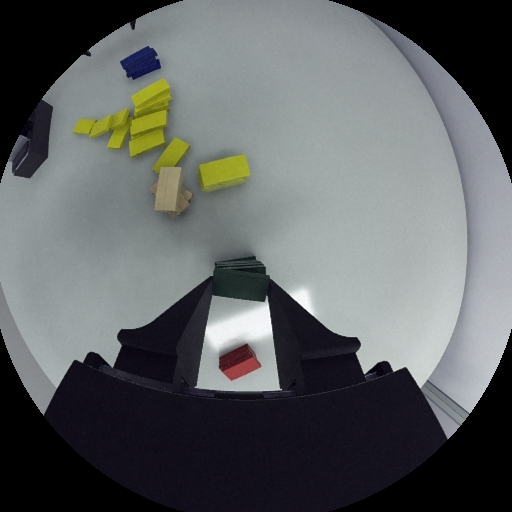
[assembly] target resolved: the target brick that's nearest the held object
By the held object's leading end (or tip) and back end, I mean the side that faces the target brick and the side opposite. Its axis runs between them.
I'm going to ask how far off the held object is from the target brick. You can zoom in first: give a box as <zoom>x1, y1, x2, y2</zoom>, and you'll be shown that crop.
<zoom>180, 210, 290, 320</zoom>
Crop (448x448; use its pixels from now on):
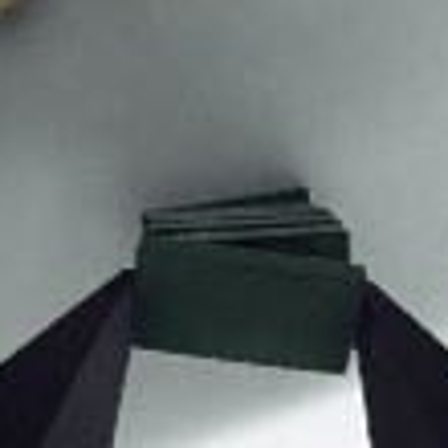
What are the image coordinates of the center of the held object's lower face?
[245, 298]
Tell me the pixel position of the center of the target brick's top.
[245, 289]
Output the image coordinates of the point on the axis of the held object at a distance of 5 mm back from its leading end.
[245, 311]
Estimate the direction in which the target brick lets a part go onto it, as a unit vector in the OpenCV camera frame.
[-0.17, -0.16, 0.97]
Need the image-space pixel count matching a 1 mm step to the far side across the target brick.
4.7
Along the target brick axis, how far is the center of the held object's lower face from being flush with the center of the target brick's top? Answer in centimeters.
Unclear from this far: roughly 0.00 to 1.40 cm. A closer look would settle it.
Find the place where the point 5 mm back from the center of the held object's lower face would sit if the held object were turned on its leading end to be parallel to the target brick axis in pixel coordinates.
[248, 306]
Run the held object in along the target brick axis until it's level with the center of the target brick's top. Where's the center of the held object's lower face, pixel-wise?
[242, 287]
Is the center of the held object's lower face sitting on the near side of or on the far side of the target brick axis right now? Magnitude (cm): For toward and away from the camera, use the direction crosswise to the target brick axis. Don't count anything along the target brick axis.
Near side, 0.06 cm
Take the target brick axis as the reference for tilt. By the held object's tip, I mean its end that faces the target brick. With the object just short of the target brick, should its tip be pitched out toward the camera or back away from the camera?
Back away from the camera
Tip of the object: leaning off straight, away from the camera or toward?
Toward
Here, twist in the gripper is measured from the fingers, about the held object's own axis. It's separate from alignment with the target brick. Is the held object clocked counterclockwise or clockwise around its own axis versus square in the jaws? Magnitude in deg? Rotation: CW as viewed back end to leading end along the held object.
Clockwise, 6 degrees
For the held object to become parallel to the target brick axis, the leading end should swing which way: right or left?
Left
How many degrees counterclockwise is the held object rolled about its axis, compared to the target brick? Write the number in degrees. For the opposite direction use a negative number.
-11
